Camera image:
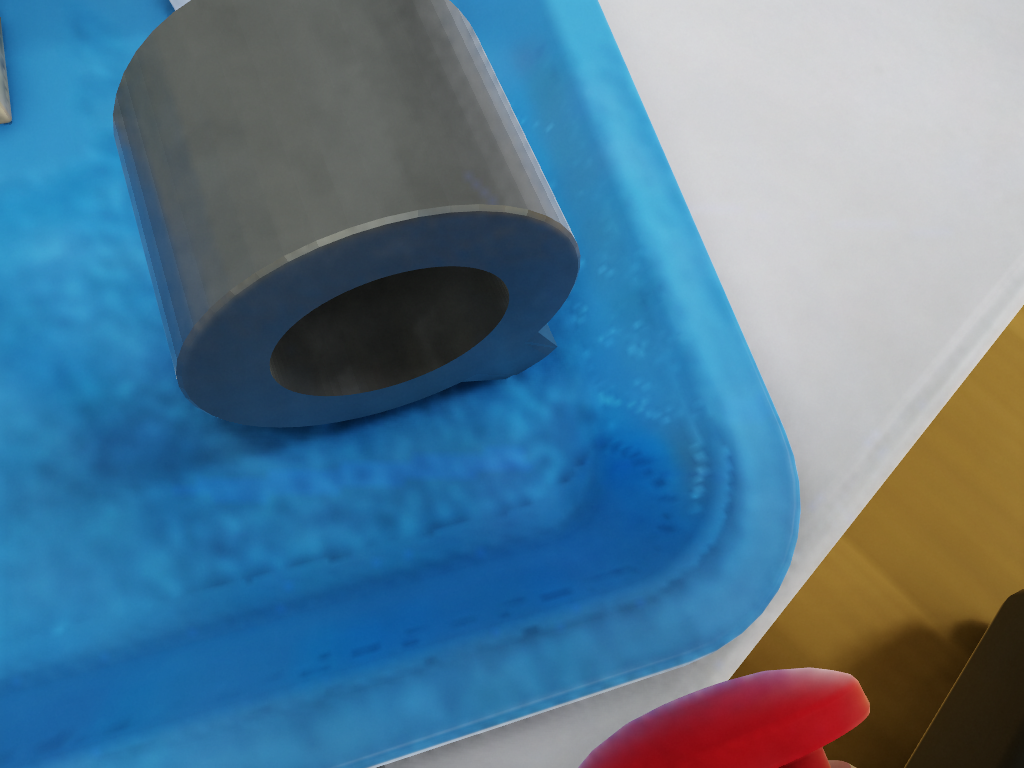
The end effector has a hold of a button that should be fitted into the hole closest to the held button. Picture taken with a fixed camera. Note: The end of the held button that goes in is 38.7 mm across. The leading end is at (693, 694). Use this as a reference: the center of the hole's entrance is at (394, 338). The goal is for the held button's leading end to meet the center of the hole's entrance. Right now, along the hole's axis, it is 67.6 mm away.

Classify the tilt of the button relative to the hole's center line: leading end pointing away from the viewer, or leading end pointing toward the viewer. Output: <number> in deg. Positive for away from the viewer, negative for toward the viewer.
5

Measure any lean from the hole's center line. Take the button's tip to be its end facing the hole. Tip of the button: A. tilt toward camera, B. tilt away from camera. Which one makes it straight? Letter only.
A

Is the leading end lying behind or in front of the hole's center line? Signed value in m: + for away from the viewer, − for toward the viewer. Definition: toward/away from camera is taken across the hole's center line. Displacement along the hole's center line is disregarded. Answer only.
-0.0103

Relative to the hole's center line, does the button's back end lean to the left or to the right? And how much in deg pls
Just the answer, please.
2° left

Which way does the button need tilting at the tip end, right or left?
Left
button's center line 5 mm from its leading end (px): (710, 734)
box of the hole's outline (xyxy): [269, 266, 509, 396]
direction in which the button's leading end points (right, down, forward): [-0.33, -0.86, 0.38]
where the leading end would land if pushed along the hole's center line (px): (504, 265)
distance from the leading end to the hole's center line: 0.0235 m
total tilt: 5°
